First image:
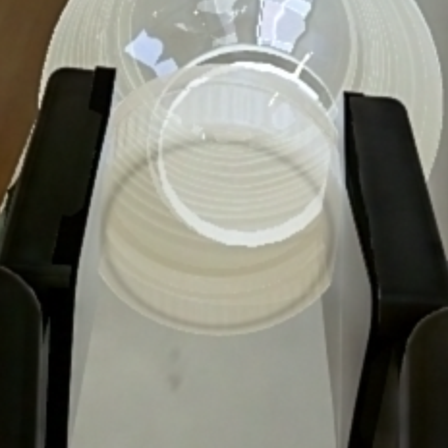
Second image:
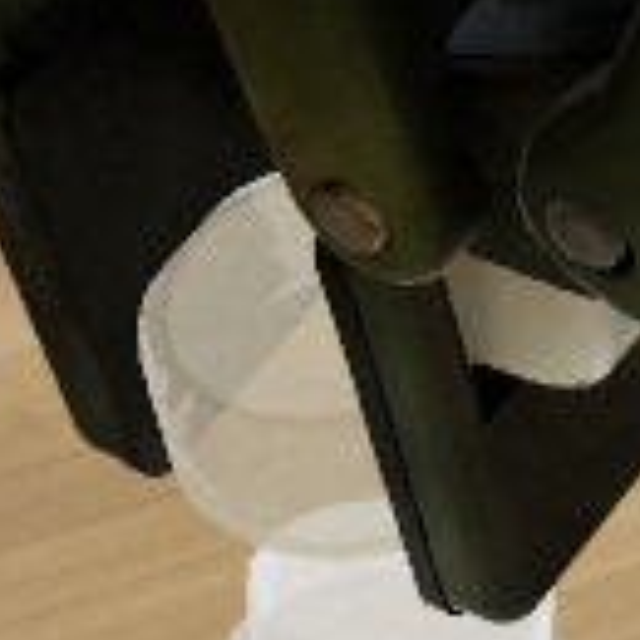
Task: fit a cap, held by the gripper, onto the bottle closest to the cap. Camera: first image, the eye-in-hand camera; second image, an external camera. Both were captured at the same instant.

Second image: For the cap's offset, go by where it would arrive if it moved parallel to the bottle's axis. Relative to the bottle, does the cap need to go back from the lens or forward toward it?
Forward toward the lens, 2.3 mm.
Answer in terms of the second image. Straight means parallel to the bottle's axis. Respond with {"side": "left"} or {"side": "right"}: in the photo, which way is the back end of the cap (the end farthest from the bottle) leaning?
{"side": "left"}
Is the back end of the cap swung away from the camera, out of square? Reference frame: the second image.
No
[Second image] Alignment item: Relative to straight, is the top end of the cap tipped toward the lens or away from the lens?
The top end is tipped 18.1° toward the lens.
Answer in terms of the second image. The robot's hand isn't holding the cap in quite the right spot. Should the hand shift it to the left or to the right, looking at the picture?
It should shift it to the right.
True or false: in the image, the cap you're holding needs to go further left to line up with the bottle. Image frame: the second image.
False
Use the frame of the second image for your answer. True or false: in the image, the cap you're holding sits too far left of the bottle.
True
